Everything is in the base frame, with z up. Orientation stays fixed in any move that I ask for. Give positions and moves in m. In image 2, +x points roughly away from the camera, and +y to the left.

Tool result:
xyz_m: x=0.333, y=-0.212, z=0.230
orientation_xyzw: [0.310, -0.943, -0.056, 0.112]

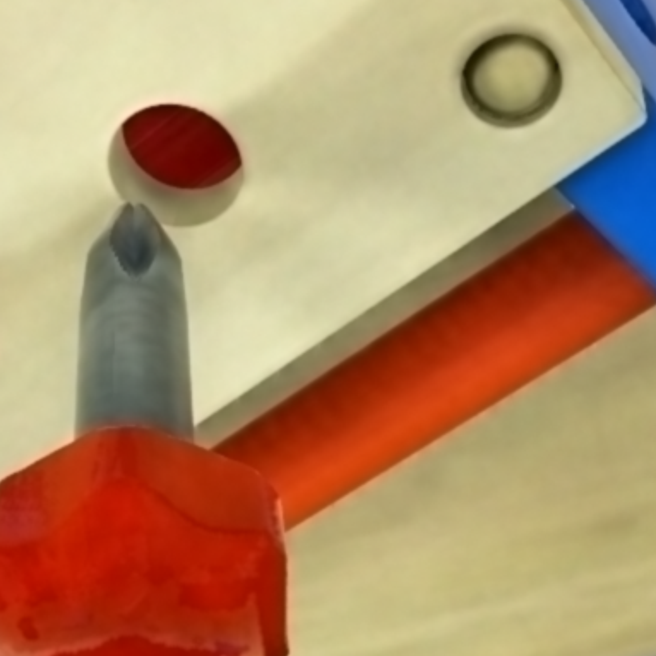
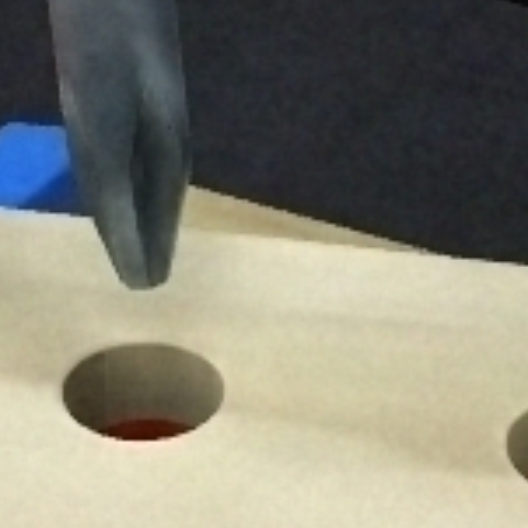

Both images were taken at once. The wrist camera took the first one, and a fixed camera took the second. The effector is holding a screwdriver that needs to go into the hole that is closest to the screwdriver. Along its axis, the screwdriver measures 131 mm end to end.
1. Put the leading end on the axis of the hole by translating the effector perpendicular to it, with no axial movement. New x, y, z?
x=0.335, y=-0.211, z=0.230

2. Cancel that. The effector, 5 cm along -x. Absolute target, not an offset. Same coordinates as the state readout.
x=0.283, y=-0.212, z=0.230
